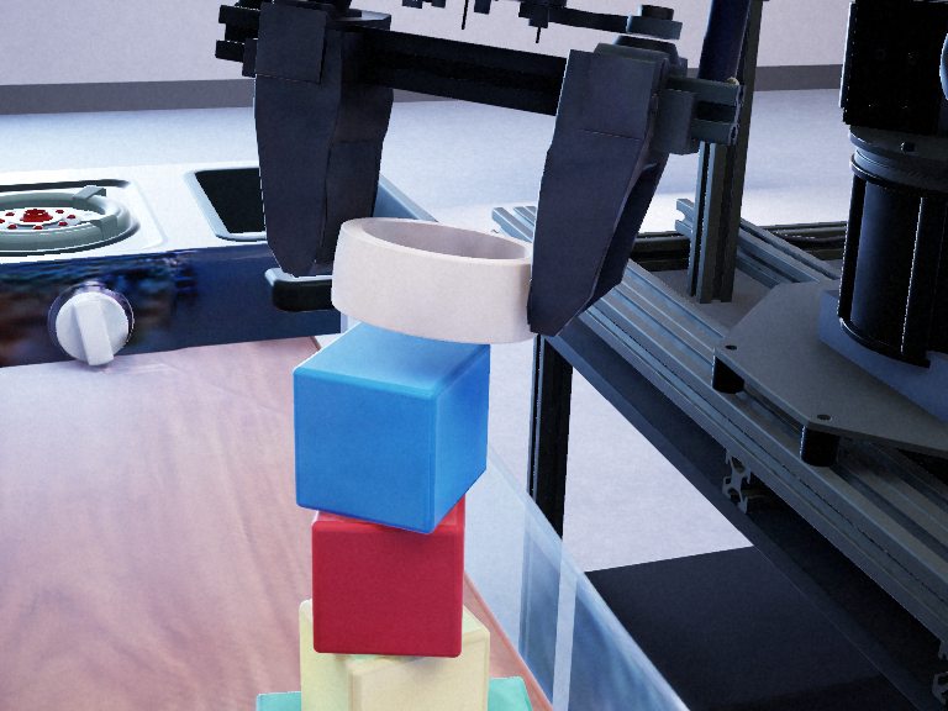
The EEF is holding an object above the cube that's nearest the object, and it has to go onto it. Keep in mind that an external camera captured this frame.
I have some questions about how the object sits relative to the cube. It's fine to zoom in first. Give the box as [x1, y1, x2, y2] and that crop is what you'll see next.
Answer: [180, 60, 690, 570]
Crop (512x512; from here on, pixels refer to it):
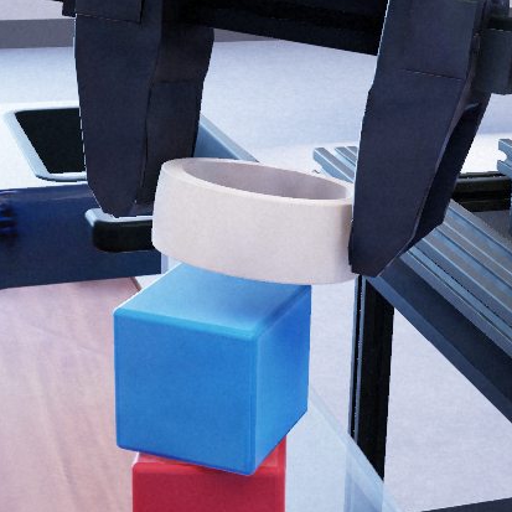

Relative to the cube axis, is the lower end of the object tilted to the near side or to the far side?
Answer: Near side

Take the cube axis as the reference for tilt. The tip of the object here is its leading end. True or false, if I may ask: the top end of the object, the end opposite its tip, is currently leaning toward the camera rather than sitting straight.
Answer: False

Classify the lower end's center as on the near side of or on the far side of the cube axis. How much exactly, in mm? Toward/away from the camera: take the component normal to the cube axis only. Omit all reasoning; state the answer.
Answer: Far side, 2.4 mm

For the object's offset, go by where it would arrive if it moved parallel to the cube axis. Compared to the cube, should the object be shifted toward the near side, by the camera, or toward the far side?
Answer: Toward the near side, 2.4 mm.

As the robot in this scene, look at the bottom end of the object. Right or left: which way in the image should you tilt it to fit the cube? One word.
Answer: right

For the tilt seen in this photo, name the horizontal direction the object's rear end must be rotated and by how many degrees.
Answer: Left, 7°
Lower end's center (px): (256, 256)
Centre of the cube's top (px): (215, 293)
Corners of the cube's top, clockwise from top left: (109, 308), (181, 258), (314, 279), (254, 333)
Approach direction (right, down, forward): [-0.03, 0.93, 0.36]
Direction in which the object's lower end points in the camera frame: [-0.15, 0.96, 0.23]
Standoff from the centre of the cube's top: 6.7 mm
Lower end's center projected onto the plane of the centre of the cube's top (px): (255, 289)
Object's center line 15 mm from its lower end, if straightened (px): (257, 180)
